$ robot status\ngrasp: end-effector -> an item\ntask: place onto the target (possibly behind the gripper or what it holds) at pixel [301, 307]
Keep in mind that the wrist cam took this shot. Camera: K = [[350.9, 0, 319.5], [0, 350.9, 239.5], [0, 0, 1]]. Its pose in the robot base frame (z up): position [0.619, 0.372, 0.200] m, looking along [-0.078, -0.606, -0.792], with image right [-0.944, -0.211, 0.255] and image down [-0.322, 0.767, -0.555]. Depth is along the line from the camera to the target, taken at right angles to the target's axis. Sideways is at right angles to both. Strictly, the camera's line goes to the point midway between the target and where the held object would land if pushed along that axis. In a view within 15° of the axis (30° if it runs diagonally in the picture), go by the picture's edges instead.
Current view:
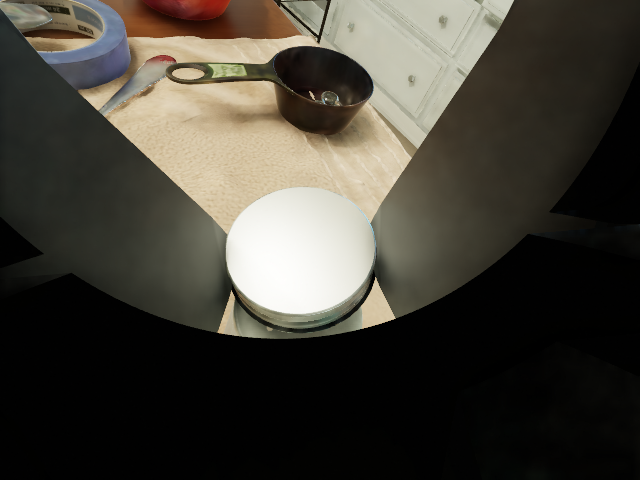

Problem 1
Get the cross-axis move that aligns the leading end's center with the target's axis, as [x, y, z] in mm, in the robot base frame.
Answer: [-3.8, 11.2, 0.0]

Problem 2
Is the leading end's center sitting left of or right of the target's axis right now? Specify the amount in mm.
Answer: left, 5.4 mm

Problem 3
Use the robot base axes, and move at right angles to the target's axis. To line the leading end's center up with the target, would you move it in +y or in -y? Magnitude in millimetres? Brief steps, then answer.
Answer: Move right ≈ 5.4 mm, along [-0.99, 0.14, 0.00]
Move away from the camera ≈ -10.5 mm, along [-0.14, -0.99, 0.00]
y: 5.4 × 0.14 + -10.5 × -0.99 = 11.2 mm
=> +y, 11.2 mm

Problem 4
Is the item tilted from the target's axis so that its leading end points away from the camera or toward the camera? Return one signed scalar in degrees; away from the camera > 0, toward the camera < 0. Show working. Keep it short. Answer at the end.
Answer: Leading end at [302, 261]
10 mm back along its center line: [300, 243]
If it were straight, that would be at [310, 243]
The difference has a component of 3.7 px toward the camera
At about 2.94 px/mm, that's 3.7 / 2.94 = 1.3 mm
Its upper end leans asin(1.3 / 10) = 7° that way, so its leading end points away from the camera
=> 7

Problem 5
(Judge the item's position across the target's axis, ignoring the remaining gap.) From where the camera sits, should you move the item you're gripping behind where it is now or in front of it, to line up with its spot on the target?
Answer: In front

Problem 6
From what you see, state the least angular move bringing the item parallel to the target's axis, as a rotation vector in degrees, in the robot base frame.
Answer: [5, -15, 0]

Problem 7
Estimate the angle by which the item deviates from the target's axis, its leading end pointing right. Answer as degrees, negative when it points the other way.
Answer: 14

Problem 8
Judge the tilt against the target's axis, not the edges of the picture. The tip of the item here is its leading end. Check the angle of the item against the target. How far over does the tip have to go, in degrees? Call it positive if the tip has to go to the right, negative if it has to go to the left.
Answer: -14°

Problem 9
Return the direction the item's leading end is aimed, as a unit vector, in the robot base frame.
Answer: [-0.25, -0.09, -0.96]

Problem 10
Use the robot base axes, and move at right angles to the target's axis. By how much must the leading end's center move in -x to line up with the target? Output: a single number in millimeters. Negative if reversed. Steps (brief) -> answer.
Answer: Move right ≈ 5.4 mm, along [-0.99, 0.14, 0.00]
Move away from the camera ≈ -10.5 mm, along [-0.14, -0.99, 0.00]
x: 5.4 × -0.99 + -10.5 × -0.14 = -3.9 mm
=> 3.9
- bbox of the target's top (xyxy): [233, 251, 363, 375]
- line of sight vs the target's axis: 27°
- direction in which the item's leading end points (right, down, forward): [0.01, 0.54, 0.84]
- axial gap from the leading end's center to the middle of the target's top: 6.2 mm
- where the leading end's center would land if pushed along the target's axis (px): [298, 271]
